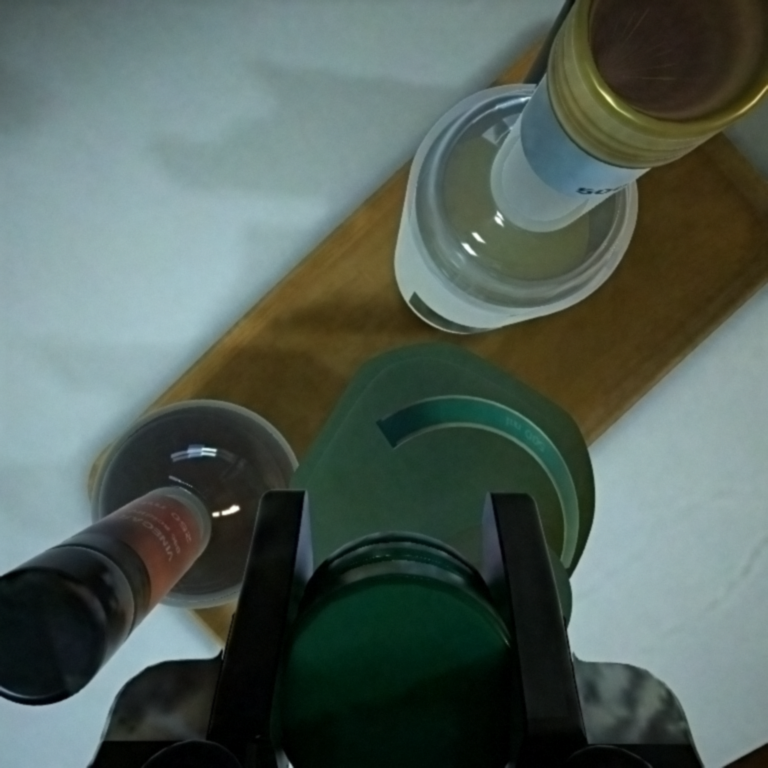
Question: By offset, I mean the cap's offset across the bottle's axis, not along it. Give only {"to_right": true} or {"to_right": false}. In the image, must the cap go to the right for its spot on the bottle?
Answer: {"to_right": true}
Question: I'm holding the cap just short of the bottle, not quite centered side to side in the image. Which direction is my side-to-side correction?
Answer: Rightward.
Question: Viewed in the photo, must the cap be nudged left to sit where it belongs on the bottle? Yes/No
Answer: No
